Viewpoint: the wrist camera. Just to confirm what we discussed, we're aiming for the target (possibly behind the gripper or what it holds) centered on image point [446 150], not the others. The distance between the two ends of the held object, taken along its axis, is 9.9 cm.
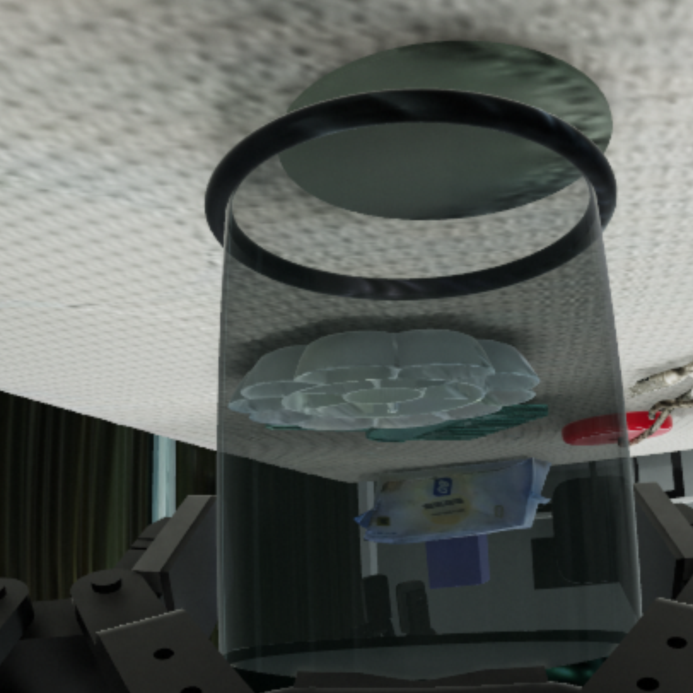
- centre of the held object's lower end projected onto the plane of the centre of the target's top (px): (406, 153)
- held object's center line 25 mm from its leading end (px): (414, 309)

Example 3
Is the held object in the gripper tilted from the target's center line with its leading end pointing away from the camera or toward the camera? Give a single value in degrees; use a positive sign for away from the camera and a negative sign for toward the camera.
3.0

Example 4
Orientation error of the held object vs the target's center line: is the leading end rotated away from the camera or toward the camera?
away
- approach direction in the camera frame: [-0.05, -0.96, 0.29]
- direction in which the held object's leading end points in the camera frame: [-0.04, -0.94, 0.34]
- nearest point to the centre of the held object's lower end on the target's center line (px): (450, 202)
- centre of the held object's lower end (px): (409, 204)
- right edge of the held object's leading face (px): (605, 195)
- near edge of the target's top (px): (443, 47)
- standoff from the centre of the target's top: 13.4 mm
